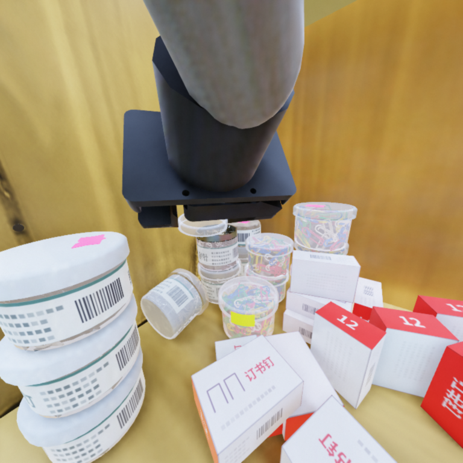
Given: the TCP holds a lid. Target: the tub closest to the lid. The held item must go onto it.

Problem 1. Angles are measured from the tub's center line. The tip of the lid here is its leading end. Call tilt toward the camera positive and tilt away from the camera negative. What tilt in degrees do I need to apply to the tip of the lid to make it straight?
+10.0°

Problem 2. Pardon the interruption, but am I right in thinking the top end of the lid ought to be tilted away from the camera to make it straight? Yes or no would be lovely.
Yes

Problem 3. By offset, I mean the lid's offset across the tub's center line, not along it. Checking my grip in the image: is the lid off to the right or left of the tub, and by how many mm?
Left, 15.1 mm

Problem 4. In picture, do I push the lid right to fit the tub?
Yes

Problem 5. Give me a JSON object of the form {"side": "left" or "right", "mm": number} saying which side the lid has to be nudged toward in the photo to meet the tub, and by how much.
{"side": "right", "mm": 15.1}

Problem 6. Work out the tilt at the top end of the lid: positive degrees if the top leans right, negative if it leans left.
+3.2°
